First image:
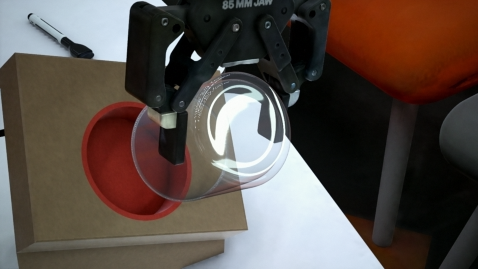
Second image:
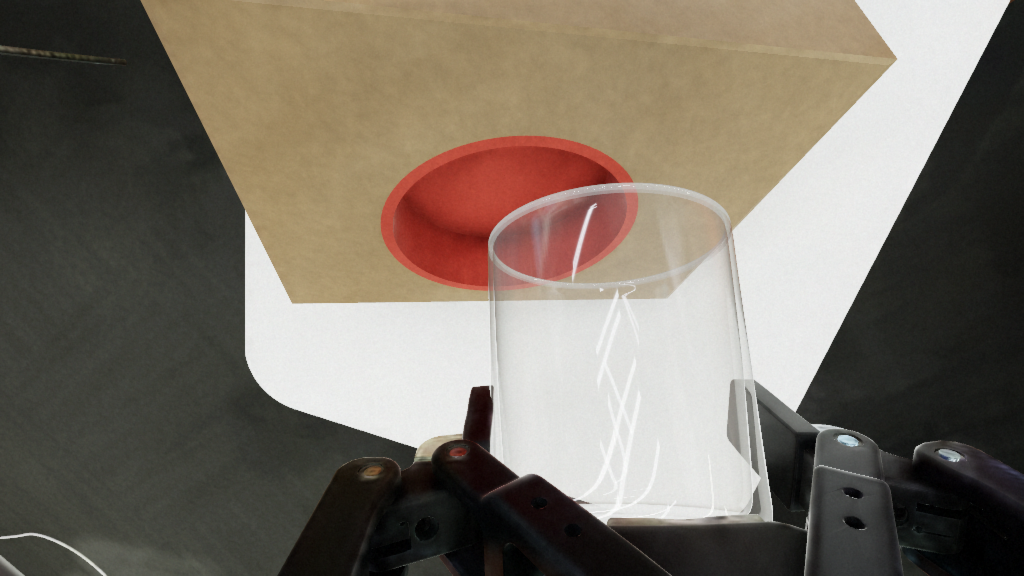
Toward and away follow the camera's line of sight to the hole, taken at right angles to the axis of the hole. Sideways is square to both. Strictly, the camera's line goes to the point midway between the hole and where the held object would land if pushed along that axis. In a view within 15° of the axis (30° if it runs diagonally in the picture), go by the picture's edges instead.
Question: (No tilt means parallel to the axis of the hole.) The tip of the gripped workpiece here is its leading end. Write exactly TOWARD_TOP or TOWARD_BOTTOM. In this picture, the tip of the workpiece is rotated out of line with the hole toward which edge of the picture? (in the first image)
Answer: TOWARD_TOP
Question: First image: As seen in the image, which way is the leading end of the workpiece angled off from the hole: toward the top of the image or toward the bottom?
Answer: top
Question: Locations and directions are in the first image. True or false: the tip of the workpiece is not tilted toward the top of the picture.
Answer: False
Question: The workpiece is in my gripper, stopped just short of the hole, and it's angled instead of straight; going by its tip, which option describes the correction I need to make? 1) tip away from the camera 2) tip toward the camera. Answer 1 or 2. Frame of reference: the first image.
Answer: 2
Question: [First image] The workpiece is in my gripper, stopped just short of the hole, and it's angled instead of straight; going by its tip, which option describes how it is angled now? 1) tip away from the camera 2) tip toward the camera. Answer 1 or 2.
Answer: 1
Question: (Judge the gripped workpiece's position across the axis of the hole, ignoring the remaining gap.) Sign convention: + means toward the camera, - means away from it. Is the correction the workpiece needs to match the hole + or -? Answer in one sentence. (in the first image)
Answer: The correction is +.
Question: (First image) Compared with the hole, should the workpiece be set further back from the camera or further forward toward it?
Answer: Further forward
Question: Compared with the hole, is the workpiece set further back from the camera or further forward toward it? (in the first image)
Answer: Further back
